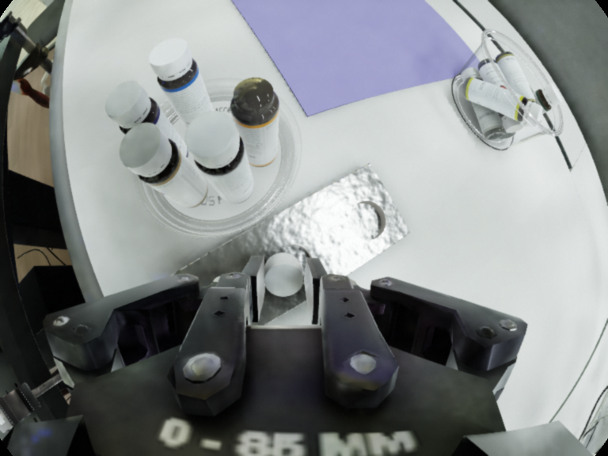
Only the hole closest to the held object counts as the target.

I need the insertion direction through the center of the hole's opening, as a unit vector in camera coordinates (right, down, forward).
[-0.11, 0.12, 0.99]

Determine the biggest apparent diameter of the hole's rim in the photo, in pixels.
43

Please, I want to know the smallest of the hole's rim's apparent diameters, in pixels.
42

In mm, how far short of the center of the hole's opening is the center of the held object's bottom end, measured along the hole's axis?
Can't tell exactly from nearly end-on: roughly 0 to 14 mm. A side view would settle it.

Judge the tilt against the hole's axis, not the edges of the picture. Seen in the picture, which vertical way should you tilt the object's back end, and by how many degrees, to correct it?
Up, 28.3°

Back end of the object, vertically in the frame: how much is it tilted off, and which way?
28.3°, down

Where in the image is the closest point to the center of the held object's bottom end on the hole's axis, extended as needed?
(293, 265)

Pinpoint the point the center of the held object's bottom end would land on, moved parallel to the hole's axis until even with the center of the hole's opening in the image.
(282, 268)

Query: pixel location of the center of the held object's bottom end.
(282, 268)

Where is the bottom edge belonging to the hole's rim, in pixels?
(292, 286)
